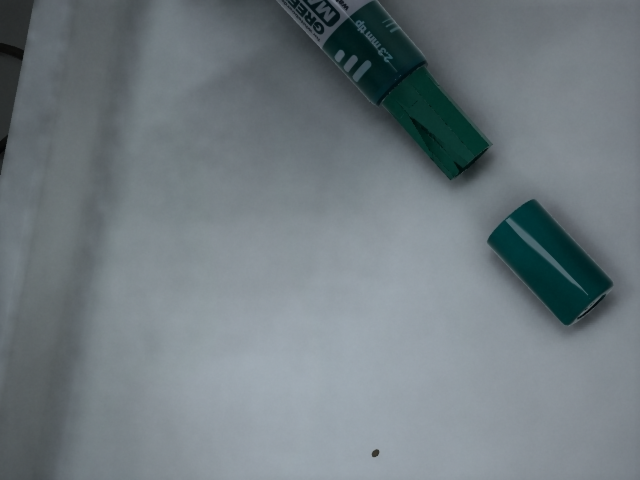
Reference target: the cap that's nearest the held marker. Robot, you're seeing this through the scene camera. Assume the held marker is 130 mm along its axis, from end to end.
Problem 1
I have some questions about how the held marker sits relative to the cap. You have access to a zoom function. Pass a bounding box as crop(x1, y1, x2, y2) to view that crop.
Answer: crop(330, 0, 600, 270)
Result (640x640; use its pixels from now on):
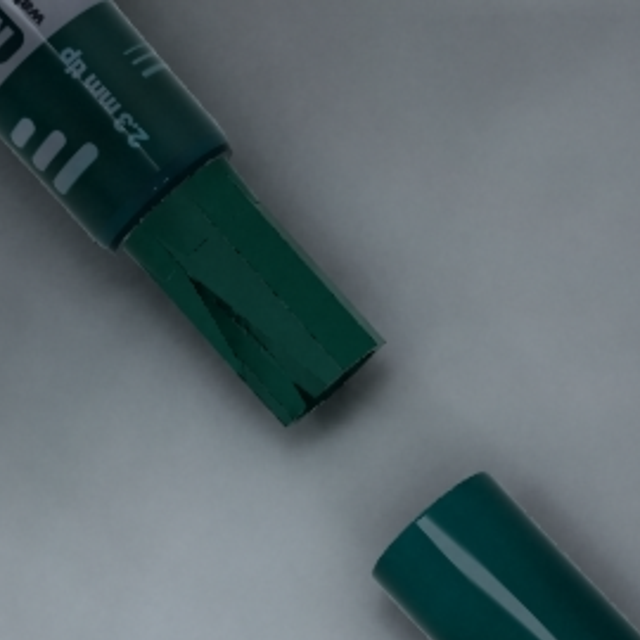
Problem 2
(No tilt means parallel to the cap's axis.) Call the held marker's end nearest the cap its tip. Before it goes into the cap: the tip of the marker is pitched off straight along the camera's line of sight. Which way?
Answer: Away from the lens
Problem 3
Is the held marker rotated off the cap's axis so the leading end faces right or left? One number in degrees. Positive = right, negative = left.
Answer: -1
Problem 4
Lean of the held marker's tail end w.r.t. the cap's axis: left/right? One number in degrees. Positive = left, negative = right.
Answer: -1
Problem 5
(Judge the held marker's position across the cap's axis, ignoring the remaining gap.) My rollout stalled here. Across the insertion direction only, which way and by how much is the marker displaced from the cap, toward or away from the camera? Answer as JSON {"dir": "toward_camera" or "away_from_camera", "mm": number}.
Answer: {"dir": "away_from_camera", "mm": 3.6}
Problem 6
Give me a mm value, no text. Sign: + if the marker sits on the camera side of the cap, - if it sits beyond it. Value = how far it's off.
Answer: -3.6
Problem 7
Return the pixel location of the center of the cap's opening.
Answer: [430, 524]
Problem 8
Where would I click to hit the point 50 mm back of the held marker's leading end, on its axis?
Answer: [53, 67]
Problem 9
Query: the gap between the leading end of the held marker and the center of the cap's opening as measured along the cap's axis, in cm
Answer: 2.03 cm
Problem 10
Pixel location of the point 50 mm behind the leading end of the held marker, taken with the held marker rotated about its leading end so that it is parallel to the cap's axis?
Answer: [56, 86]
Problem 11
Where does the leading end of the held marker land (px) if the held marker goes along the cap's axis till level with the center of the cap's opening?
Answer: [453, 510]
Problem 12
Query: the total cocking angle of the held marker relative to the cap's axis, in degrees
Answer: 9 degrees
